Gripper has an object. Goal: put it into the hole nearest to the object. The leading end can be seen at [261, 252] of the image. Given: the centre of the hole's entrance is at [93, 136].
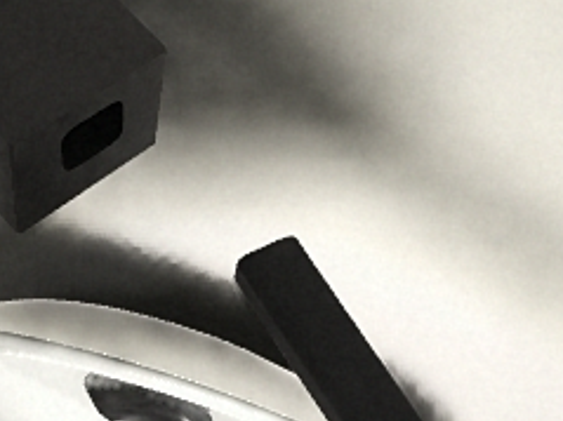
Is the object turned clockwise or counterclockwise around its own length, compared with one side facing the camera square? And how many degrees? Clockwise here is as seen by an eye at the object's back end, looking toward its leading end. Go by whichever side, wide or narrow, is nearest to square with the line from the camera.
19.2 deg clockwise
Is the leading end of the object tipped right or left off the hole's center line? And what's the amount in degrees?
10.7 deg right
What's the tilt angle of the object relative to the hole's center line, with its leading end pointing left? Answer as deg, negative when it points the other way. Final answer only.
-10.7
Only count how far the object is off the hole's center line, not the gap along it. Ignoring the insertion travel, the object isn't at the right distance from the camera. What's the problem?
It's too close to the camera.
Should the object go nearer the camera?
No
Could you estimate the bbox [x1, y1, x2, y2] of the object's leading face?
[231, 230, 292, 275]
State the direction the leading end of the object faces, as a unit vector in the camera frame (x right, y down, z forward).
[-0.55, -0.82, 0.17]
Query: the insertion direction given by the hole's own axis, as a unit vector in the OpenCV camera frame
[-0.69, -0.71, 0.14]
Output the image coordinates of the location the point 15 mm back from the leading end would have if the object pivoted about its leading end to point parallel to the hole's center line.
[334, 326]
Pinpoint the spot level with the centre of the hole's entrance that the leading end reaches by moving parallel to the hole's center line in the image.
[117, 105]
